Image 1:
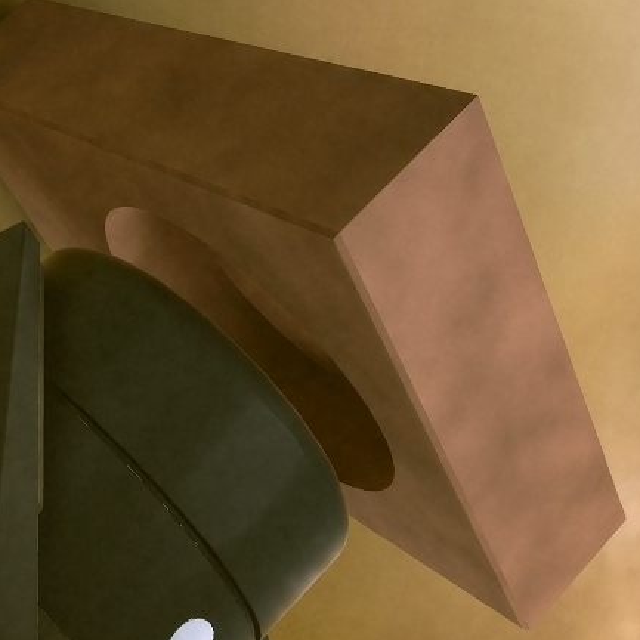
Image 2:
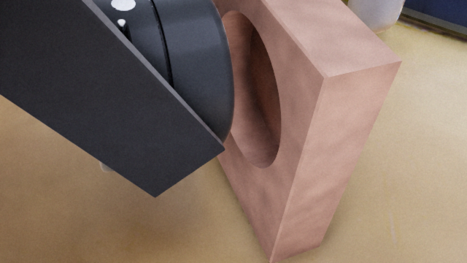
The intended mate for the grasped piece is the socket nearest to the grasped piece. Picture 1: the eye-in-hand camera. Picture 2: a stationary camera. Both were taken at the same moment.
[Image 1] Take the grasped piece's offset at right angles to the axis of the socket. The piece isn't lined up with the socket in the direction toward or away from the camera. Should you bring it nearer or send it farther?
Farther
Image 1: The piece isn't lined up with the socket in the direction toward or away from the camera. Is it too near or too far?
Too near
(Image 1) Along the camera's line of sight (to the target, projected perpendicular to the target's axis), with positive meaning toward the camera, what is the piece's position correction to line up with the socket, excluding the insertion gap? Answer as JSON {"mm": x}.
{"mm": -10}
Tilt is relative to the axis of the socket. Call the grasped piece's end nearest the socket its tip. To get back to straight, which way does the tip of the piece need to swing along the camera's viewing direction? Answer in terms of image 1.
Toward the camera
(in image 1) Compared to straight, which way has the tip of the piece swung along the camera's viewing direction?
Away from the camera
